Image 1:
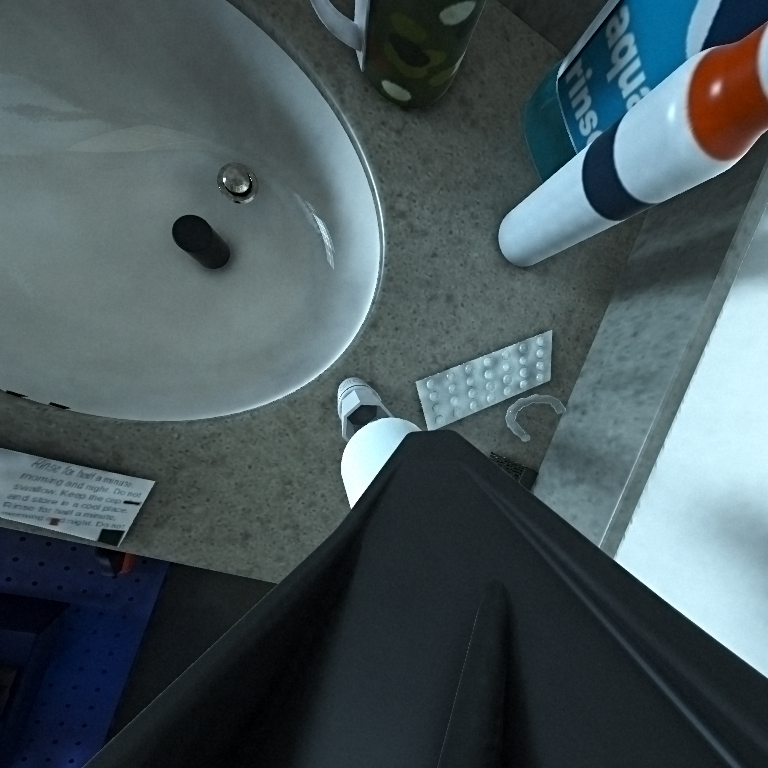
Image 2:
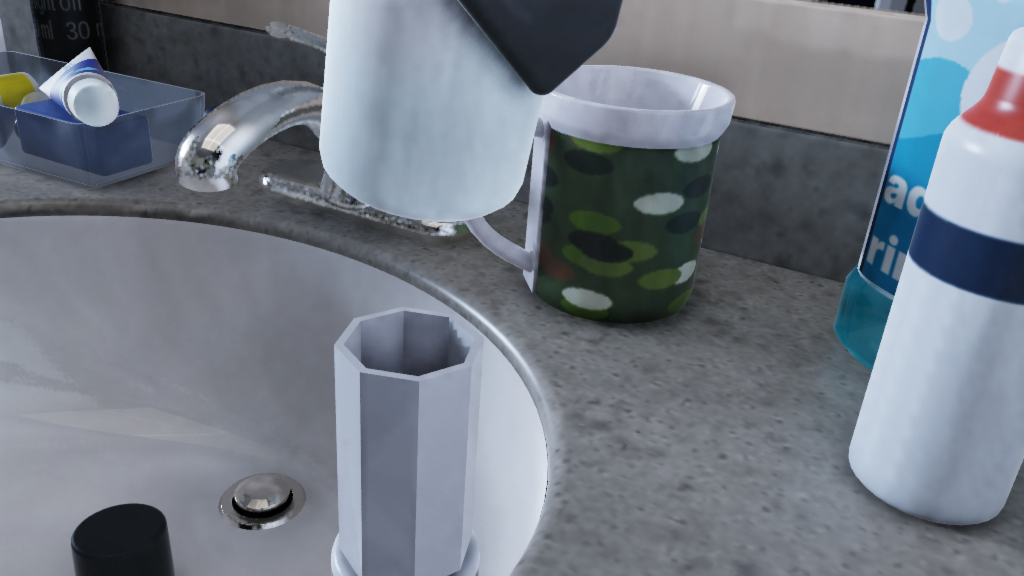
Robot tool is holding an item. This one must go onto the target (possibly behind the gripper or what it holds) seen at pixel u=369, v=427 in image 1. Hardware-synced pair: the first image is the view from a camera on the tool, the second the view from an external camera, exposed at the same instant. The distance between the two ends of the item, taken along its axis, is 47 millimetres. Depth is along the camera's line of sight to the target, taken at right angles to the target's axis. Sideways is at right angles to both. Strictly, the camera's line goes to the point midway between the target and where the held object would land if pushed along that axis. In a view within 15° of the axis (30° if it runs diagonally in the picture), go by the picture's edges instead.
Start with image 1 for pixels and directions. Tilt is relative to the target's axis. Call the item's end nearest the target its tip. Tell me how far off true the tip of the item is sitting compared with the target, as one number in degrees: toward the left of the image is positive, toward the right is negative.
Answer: 4°
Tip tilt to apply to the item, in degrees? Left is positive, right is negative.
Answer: -4°
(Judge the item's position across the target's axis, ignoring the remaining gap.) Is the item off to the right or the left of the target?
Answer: It's off to the right.
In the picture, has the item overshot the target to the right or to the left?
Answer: It has overshot to the right.
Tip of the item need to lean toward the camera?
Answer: No
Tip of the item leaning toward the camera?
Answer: Yes
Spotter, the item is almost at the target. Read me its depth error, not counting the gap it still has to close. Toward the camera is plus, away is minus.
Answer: -2.7 mm
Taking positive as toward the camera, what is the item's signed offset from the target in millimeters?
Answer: -2.7 mm
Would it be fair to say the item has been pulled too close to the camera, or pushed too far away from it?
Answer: pushed
